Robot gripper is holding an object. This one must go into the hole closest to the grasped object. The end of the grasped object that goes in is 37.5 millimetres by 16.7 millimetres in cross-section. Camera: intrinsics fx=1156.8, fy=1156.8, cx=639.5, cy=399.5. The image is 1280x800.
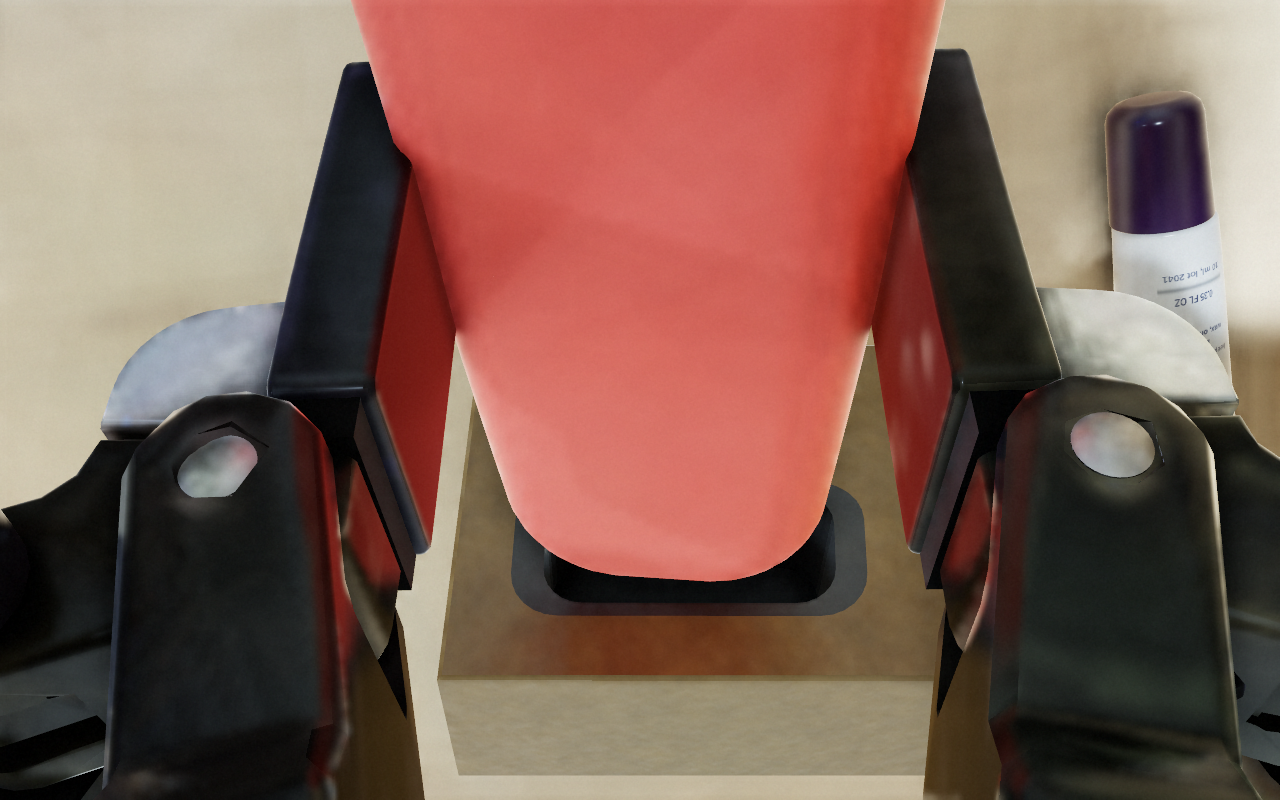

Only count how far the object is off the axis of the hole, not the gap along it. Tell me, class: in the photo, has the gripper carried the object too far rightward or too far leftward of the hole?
It has carried it too far leftward.

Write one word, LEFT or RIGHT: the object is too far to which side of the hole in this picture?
LEFT

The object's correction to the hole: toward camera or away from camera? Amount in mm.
Away from camera, 3.4 mm.

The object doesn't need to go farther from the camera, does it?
Yes, it does.

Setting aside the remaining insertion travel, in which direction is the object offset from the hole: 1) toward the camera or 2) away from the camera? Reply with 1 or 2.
1

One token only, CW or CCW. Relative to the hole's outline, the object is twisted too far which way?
CW

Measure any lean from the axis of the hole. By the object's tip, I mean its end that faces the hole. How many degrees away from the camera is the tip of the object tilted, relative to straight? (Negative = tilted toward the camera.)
6°

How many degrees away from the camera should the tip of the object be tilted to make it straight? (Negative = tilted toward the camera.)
-6°

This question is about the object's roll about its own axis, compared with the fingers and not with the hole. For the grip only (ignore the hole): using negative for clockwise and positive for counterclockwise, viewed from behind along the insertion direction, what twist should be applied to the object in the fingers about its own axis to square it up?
5°

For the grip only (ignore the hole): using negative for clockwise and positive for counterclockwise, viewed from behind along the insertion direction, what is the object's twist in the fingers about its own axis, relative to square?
-5°

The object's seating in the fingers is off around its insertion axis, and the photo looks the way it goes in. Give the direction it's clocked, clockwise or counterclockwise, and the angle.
clockwise, 5°

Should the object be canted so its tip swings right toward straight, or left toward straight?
Left
